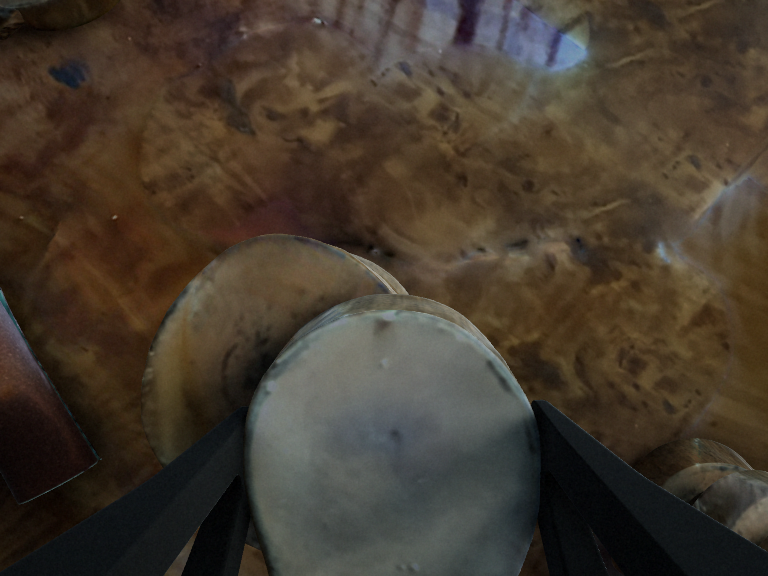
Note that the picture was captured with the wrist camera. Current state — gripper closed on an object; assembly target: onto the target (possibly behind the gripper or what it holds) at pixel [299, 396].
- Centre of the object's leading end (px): (383, 448)
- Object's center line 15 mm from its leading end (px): (381, 474)
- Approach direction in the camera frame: [-0.06, -0.01, 1.00]
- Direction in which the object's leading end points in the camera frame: [0.03, -0.04, 1.00]

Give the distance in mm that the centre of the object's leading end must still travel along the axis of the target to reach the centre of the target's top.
Unclear when looking along the axis: probably 0 to 10 mm. A look from the side would settle it.
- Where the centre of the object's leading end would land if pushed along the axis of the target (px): (382, 443)
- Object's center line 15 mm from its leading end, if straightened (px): (387, 472)

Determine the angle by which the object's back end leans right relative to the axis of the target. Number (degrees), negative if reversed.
-5

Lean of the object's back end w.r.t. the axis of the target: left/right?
Left

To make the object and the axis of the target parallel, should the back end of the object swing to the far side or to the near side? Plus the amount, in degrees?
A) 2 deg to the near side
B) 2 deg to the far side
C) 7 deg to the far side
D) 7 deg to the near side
A

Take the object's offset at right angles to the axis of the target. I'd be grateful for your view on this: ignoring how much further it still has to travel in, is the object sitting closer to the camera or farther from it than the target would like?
farther

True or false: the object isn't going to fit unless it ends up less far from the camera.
True
